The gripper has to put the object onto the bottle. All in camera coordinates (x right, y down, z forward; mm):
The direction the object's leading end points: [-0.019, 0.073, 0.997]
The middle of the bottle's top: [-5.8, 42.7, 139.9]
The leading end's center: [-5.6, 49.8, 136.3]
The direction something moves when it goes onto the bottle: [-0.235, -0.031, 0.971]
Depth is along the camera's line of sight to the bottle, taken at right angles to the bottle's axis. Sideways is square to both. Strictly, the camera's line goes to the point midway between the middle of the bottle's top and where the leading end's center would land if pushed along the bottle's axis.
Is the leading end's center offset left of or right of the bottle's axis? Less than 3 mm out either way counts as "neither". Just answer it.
Left
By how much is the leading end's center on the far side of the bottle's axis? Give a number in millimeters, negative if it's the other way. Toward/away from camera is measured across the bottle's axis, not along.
5.8
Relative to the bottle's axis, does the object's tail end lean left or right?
Left
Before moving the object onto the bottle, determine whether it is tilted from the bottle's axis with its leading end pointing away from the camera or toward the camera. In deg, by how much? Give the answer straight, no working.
Away, 11.2 degrees
